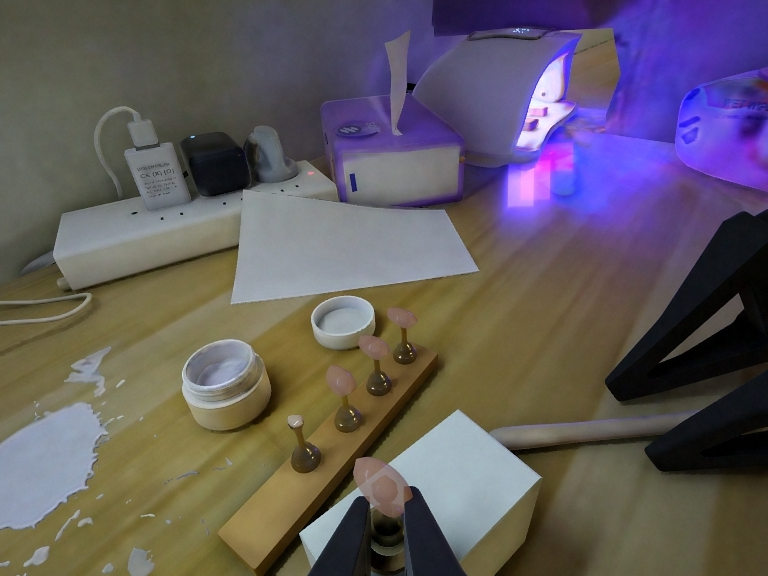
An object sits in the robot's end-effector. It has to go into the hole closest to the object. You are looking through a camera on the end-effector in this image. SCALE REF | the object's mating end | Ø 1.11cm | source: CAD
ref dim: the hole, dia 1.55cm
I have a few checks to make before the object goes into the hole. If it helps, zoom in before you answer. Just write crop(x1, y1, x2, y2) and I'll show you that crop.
crop(320, 416, 480, 576)
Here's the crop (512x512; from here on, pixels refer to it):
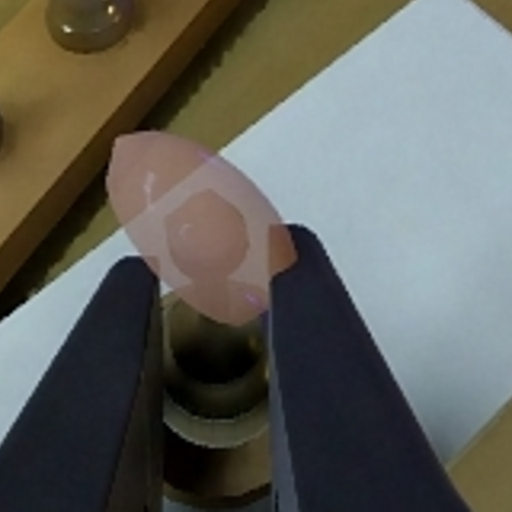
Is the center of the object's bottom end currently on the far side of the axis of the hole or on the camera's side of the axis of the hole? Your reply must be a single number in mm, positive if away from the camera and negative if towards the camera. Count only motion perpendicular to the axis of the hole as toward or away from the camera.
0
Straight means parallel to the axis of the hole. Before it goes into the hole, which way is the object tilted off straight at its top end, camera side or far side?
Camera side
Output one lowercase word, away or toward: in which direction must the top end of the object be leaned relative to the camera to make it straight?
away
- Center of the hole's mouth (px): (217, 387)
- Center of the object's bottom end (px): (219, 367)
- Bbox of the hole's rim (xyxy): [119, 290, 314, 496]
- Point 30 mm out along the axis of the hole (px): (193, 171)
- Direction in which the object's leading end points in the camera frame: [0.04, 0.76, 0.65]
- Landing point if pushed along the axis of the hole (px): (221, 390)
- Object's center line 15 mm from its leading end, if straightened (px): (208, 265)
